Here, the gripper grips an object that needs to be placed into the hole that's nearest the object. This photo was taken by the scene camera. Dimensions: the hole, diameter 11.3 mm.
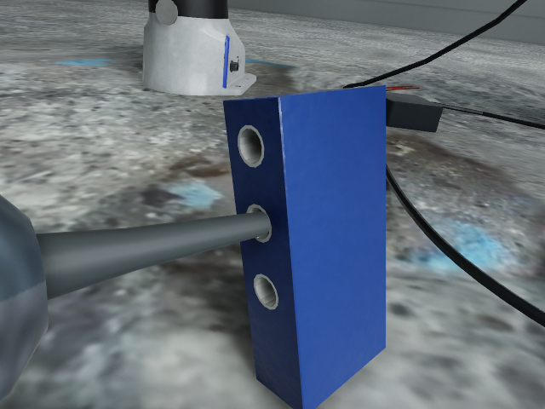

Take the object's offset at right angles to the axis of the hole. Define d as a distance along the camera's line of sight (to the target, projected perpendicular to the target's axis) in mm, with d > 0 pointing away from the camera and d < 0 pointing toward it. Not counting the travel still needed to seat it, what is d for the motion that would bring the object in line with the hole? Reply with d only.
6.7
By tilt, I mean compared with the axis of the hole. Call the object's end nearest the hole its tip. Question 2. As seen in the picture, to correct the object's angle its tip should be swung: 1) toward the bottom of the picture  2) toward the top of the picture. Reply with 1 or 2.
2
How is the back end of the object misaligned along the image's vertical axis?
Tilted up
